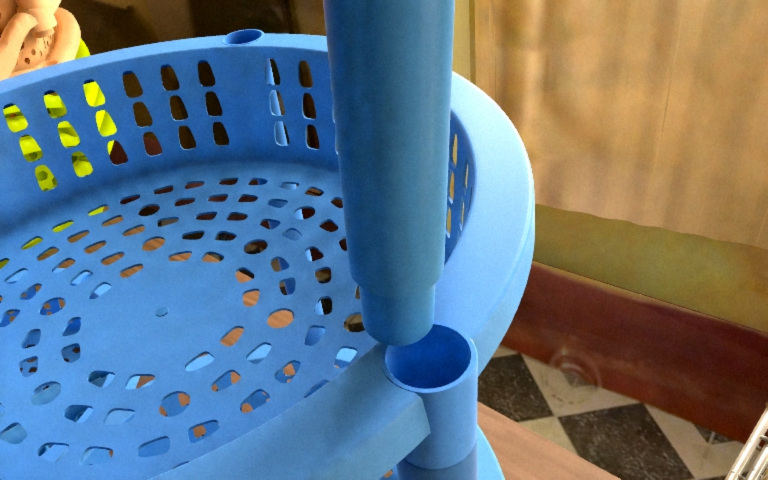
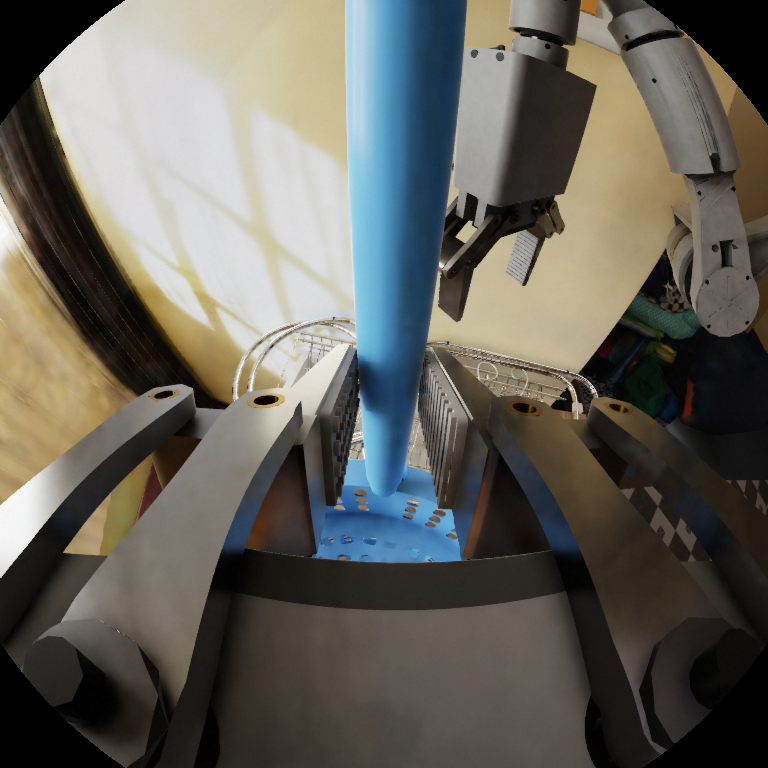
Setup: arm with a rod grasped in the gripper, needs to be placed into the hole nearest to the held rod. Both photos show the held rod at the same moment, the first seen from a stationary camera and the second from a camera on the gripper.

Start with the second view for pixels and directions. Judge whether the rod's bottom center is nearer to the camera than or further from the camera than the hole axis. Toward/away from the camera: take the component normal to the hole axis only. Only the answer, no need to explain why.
nearer
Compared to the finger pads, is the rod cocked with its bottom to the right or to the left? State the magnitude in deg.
0 deg
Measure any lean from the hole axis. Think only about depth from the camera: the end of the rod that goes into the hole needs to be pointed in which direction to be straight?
Away from the camera
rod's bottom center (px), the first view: (398, 319)
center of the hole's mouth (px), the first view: (427, 354)
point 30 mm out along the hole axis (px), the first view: (419, 254)
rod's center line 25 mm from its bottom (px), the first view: (395, 241)
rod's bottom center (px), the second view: (384, 484)
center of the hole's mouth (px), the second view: (391, 471)
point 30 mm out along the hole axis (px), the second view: (392, 454)
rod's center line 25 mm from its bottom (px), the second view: (384, 468)
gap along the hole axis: 3.2 mm
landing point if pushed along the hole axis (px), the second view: (384, 485)
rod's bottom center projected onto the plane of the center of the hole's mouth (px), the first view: (399, 328)
